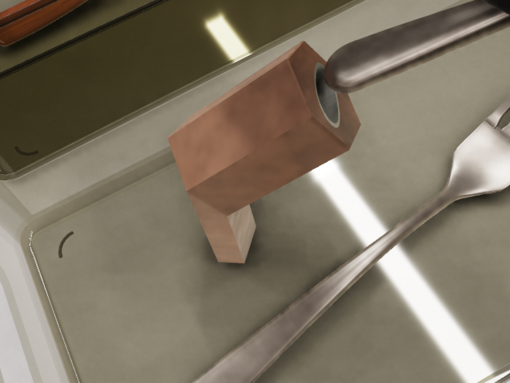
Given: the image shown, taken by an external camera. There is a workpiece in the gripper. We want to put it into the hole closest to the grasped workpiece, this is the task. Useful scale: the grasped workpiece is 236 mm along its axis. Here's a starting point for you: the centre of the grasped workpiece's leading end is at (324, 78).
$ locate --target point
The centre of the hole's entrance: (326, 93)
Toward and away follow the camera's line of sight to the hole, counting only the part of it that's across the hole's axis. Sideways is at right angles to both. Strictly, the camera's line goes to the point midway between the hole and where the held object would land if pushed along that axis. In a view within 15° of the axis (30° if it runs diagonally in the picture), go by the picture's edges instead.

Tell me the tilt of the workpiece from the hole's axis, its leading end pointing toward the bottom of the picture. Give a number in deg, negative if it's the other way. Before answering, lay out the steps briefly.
Leading end at (324, 78)
30 mm back along its center line: (425, 37)
If it were straight, that would be at (416, 20)
The difference has a component of 19.2 px toward the bottom of the picture
At about 3.79 px/mm, that's 19.2 / 3.79 = 5.1 mm
Its back end leans asin(5.1 / 30) = 10° that way, so its leading end points toward the top of the picture
Final answer: -10
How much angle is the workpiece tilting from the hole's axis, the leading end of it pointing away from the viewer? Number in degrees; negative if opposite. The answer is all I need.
-5
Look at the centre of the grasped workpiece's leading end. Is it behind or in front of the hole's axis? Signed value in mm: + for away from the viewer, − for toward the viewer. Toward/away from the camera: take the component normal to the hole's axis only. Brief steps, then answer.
Leading end at (324, 78), hole at (326, 93)
Gap along the axis ≈ 2.7 mm
Pushed straight in, it lands at (316, 82)
Its miss has a component of 3.2 px toward the viewer
Scale that way ≈ 1.28 px/mm
Offset = 3.2 / 1.28 = 2.5 mm
Final answer: -2.5
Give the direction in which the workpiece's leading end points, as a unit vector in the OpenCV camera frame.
[-0.86, 0.29, 0.42]
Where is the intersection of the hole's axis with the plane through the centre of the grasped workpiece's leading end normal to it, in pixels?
(334, 88)
